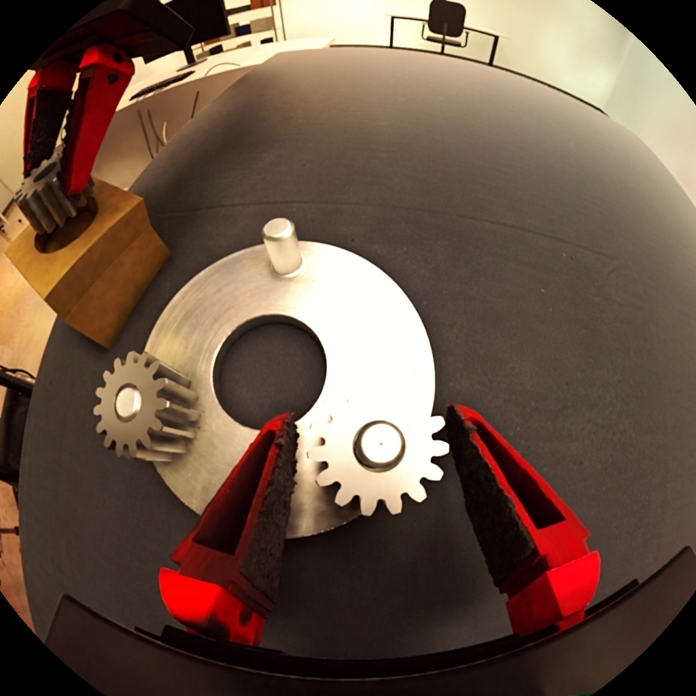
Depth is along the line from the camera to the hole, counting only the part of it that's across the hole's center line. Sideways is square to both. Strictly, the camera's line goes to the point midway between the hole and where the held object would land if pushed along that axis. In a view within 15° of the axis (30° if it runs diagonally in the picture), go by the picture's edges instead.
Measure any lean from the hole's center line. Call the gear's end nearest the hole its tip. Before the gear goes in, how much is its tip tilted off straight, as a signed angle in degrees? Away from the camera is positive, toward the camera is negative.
-3.4°
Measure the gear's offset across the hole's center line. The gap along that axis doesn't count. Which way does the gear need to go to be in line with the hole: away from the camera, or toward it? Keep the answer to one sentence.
It needs to go toward the camera.
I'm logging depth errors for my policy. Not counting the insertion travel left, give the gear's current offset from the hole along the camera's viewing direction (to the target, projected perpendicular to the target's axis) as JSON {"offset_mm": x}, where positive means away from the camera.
{"offset_mm": 8.2}
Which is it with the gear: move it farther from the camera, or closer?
Move it closer to the camera, 8.2 mm.
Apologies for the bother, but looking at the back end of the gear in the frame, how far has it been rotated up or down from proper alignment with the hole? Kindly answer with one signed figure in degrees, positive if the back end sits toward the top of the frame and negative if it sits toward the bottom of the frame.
-4.8°
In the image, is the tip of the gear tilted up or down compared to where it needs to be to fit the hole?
up
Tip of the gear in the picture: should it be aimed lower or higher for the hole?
lower
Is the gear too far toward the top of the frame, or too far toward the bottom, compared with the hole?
Too far toward the top
